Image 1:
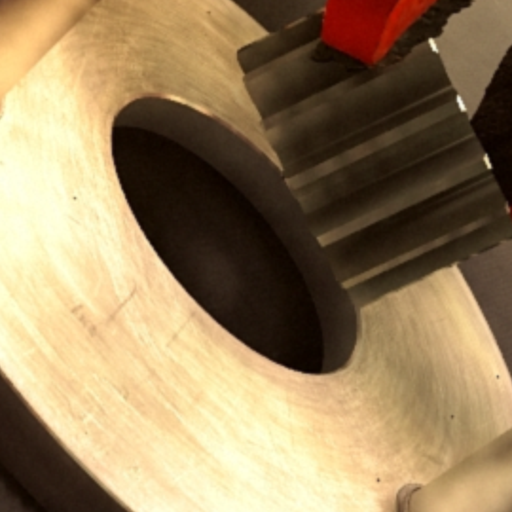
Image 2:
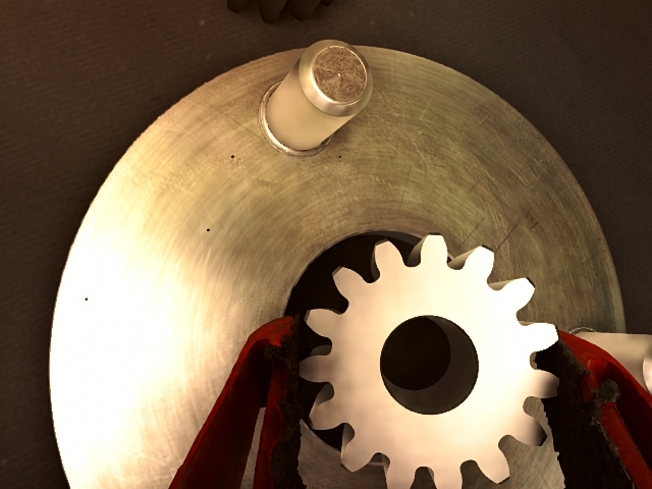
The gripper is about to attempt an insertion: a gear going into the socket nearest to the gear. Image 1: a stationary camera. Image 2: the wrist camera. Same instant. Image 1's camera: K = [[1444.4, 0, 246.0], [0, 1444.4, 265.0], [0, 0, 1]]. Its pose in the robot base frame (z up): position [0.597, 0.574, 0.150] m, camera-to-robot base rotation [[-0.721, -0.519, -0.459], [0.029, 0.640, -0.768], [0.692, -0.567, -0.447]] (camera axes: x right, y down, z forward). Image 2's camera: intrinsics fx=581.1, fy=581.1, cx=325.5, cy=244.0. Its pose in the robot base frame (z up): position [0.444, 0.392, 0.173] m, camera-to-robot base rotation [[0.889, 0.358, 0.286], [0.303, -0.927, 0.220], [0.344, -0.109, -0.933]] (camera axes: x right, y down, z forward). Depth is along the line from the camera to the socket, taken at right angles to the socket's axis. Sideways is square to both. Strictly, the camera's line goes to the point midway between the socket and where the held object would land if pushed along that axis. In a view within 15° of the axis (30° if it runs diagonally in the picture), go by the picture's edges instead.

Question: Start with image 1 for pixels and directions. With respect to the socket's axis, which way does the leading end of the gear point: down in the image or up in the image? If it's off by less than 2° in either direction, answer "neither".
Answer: Up
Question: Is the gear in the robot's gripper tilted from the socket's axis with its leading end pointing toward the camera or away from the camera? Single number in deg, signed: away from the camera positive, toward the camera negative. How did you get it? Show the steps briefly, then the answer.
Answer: If it were straight, the gear would be seen about 67° from end-on
It's seen about 85° from end-on
Its tail end leans 85 - 67 = 18° away from the camera, so its leading end points toward the camera
Final answer: -18
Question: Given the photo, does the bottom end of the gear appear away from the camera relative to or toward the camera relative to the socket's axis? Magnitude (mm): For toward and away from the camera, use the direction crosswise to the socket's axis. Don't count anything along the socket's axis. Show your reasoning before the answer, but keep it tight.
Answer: Image 1: leading end at (299, 179), socket at (242, 229)
Image 2: leading end at (413, 352), socket at (391, 343)
Let g be the gap along the axis, d the offset away from image 1's camera, and s the offset downward in image 1
s ≈ -0.2 mm
In image 1 it looks 11.0 mm out along the axis: 0.9 g + 0.43 d = 11.0
In image 2 it looks 4.5 mm out along the axis: 0.45 g - 0.59 d - 0.67 s = 4.5
Solving: g = 11.5 mm, d = 1.4 mm
Final answer: Away, 1.4 mm
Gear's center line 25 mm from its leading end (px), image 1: (454, 105)
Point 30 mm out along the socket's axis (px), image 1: (390, 105)
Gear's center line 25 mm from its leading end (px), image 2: (429, 364)
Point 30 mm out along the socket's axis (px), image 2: (468, 352)
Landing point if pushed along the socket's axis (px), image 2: (387, 348)
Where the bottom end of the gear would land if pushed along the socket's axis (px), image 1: (244, 225)
